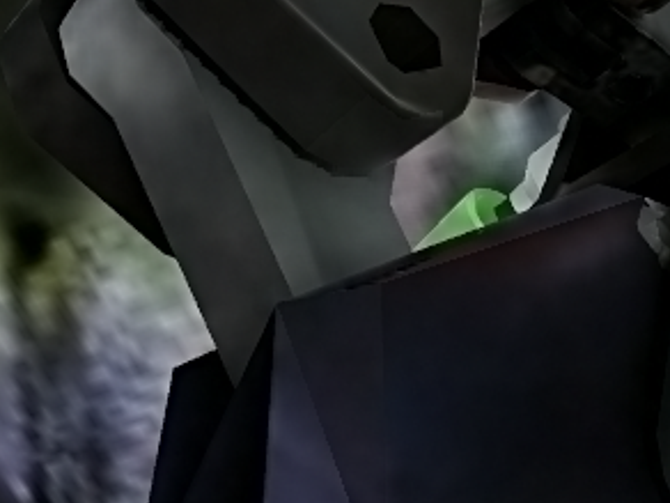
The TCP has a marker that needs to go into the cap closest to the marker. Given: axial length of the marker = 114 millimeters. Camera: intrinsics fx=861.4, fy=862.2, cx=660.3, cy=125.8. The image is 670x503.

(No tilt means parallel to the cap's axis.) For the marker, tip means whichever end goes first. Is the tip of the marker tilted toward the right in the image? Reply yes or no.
no
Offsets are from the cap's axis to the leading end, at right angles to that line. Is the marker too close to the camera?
Yes.
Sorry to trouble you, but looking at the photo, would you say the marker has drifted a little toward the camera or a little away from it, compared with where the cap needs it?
toward
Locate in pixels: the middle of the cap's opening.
(503, 220)
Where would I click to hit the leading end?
(502, 217)
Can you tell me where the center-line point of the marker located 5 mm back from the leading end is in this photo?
(521, 203)
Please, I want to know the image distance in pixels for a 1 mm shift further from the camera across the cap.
2.6
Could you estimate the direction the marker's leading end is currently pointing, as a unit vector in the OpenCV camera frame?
[-0.78, 0.56, 0.29]
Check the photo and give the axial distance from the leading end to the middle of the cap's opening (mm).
3.3 mm
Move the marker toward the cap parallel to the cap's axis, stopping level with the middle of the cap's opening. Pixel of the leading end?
(492, 228)
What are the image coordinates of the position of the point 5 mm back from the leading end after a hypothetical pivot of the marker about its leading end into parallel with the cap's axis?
(518, 200)
